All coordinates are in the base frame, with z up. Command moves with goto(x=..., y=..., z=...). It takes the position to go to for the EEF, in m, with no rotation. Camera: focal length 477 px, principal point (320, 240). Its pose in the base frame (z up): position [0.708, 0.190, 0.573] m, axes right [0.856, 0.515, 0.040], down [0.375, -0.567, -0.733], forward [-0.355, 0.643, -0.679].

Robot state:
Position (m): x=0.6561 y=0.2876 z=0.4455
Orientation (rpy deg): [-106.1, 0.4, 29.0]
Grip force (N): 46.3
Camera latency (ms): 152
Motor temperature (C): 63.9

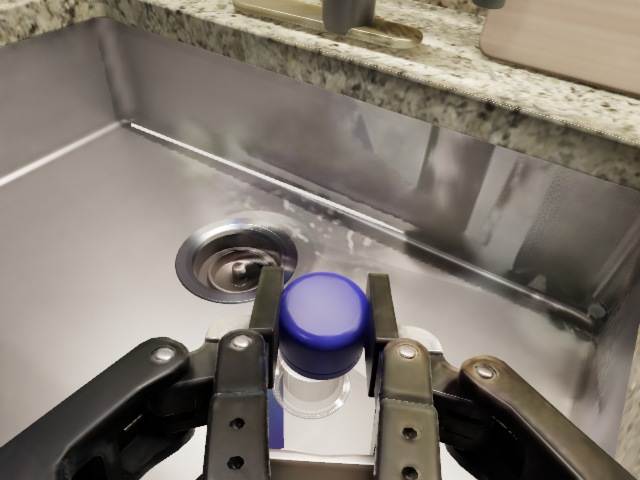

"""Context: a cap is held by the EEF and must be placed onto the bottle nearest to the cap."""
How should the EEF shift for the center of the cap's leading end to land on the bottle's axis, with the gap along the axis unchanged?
goto(x=0.6538, y=0.2867, z=0.4455)
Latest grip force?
46.3 N
